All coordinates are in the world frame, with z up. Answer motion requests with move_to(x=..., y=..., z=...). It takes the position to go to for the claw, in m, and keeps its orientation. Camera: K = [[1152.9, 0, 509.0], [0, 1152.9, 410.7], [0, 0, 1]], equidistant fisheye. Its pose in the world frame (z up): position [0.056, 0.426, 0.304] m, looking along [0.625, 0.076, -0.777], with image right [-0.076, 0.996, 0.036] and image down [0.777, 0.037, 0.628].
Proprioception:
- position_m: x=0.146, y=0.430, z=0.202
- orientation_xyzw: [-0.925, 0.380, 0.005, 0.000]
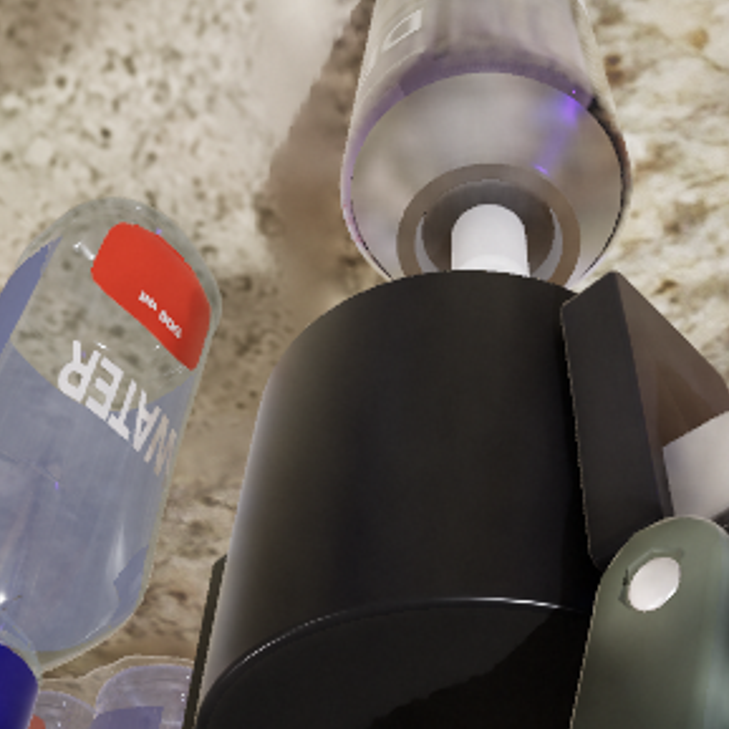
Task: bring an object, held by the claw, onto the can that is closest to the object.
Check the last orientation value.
[-0.925, 0.380, 0.005, 0.000]

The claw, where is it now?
x=0.146, y=0.430, z=0.202

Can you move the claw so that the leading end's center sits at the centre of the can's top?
move_to(x=0.150, y=0.434, z=0.161)

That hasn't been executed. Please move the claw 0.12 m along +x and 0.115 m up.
move_to(x=0.266, y=0.430, z=0.317)
